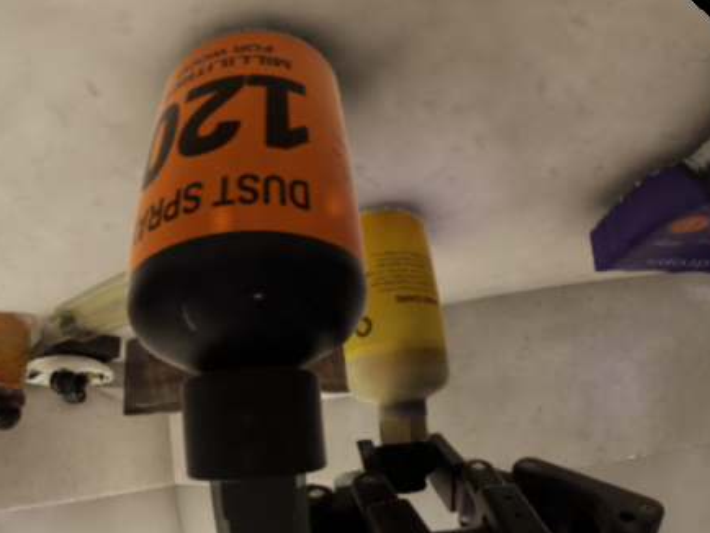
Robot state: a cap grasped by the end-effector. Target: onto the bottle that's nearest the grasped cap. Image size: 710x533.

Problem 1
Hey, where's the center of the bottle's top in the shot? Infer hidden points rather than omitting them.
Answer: (405, 441)
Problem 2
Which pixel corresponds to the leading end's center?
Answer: (401, 444)
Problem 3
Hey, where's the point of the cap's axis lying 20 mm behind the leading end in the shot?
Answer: (405, 488)
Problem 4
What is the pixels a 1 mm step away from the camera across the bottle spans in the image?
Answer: 0.1
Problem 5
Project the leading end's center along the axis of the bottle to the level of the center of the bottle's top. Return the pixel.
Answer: (401, 442)
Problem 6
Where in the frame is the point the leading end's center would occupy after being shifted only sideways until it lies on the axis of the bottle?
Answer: (405, 443)
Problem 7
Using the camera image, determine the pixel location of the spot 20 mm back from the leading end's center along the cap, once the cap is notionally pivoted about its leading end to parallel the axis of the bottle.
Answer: (405, 488)
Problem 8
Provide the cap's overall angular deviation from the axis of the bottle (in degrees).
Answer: 1°
